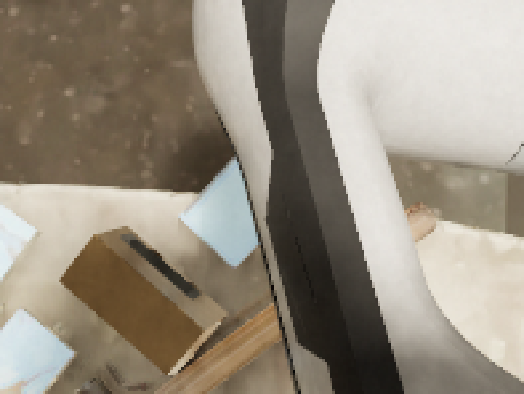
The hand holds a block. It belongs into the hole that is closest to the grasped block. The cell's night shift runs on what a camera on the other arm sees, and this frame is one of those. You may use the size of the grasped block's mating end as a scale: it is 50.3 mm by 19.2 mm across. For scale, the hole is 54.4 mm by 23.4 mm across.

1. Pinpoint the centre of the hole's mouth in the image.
[160, 265]
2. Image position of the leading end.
[209, 241]
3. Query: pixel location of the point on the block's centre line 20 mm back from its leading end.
[229, 219]
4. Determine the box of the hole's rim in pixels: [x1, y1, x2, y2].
[125, 237, 195, 294]
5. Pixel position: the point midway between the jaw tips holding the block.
[353, 93]
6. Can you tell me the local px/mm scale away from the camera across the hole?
0.4
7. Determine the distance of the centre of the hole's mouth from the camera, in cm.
70.9 cm
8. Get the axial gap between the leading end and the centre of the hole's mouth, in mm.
32.4
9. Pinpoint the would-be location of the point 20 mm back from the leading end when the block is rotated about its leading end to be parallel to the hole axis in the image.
[228, 218]
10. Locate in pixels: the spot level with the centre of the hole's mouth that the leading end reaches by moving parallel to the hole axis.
[178, 277]
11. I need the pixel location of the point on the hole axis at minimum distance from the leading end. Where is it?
[191, 229]
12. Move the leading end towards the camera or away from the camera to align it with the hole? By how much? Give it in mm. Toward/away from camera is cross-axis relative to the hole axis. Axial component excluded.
Can't tell exactly from this view: probably between 14.0 mm towards and 12.0 mm away. I'd look again from closer, or from another side.
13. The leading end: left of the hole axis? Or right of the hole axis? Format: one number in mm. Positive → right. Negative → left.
14.3
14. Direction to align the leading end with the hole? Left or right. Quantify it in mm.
14.3 mm left
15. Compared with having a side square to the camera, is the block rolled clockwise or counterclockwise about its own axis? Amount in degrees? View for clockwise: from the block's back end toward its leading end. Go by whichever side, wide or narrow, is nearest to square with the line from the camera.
5 degrees clockwise
